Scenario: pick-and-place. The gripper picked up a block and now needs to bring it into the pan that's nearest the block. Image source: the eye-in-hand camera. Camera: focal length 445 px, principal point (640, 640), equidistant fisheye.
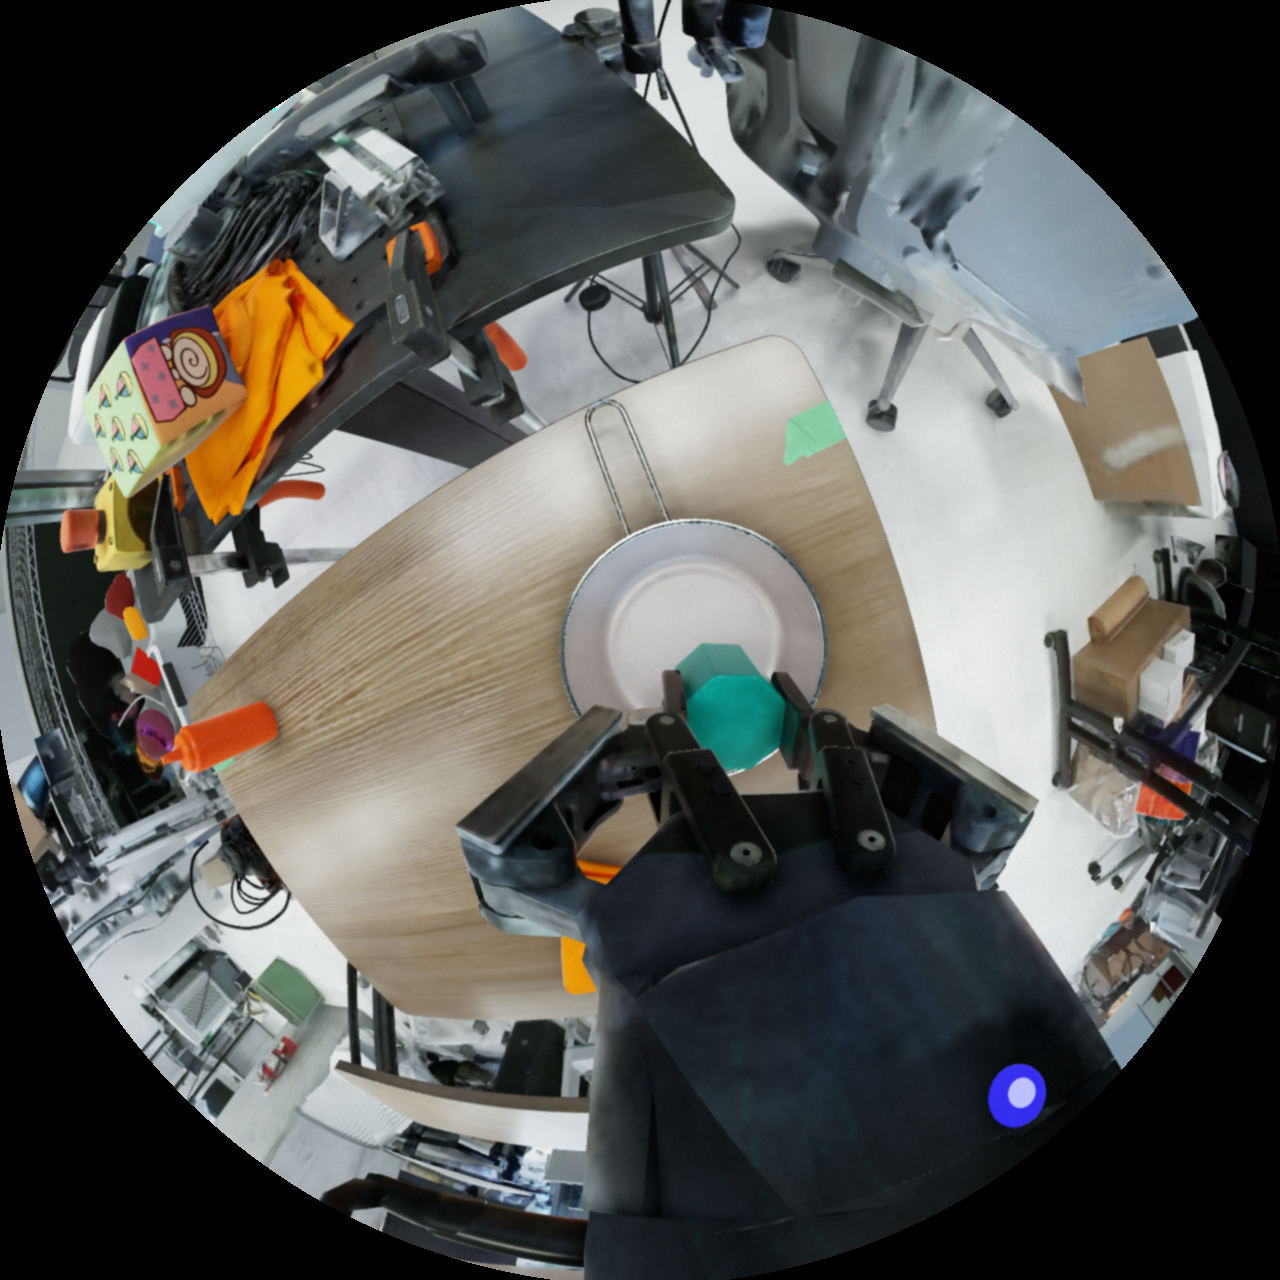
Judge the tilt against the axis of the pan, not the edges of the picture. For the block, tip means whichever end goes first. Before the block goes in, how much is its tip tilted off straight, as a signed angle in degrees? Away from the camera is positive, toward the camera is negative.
-4°
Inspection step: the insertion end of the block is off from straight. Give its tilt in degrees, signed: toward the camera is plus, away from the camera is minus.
4°
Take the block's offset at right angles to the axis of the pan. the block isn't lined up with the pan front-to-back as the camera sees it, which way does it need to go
forward, toward the camera
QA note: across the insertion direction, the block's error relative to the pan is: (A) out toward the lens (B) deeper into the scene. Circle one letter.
B
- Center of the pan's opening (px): (695, 659)
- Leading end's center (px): (717, 683)
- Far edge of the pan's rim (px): (725, 772)
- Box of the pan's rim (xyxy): [566, 525, 822, 776]
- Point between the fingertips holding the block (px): (724, 691)
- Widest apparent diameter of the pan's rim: 257 px
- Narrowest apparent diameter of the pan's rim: 250 px
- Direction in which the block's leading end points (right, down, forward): [0.02, -0.26, 0.97]
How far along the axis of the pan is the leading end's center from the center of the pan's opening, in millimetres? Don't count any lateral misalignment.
Unclear from nearly end-on: roughly 20 to 43 mm. A look from the side would settle it.
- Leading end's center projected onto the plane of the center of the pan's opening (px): (711, 666)
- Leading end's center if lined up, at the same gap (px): (699, 675)
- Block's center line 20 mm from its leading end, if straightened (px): (722, 699)
